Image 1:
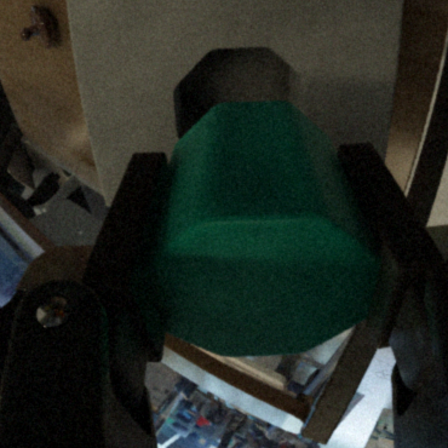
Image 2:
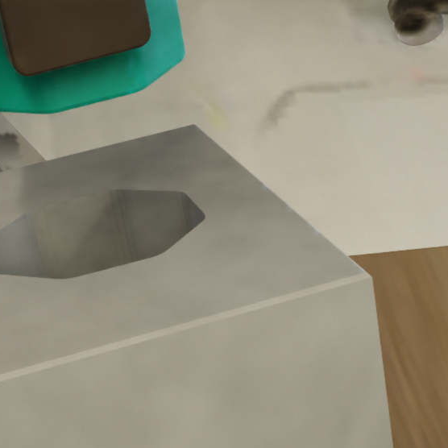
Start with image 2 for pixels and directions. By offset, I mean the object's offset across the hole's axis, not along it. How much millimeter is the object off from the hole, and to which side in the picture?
3.1 mm to the right
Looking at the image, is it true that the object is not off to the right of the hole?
No
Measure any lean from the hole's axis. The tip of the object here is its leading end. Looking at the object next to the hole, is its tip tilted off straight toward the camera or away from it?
Its tip is tilted off away from the camera.
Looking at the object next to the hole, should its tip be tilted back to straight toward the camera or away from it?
Its tip should be tilted back toward the camera.
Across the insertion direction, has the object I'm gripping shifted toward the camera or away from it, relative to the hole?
It has shifted away from the camera.
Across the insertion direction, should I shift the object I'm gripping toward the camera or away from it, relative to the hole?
I should shift it toward the camera.
